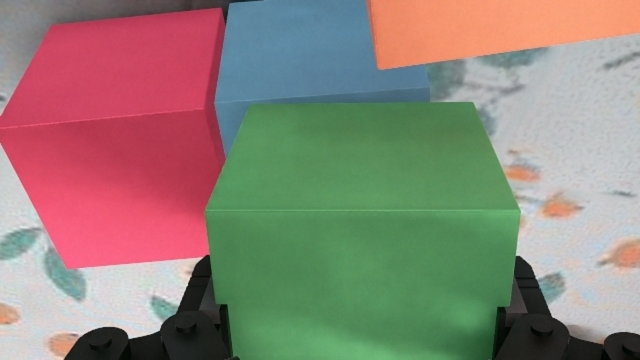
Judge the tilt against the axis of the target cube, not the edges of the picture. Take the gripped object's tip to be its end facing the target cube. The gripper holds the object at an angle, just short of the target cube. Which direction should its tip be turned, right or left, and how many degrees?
Left, 3 degrees

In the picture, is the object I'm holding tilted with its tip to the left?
No

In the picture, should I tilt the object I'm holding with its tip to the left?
Yes

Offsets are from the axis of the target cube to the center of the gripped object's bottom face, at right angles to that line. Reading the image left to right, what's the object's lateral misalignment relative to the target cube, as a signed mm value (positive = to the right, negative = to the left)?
+10.5 mm

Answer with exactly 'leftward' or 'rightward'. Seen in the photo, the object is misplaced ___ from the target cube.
rightward

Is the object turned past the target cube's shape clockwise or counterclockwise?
clockwise

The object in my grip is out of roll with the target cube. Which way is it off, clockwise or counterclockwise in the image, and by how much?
Clockwise, by 2°.

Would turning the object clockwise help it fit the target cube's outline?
No.

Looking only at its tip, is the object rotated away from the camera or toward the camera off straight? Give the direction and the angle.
Away from the camera, 15°
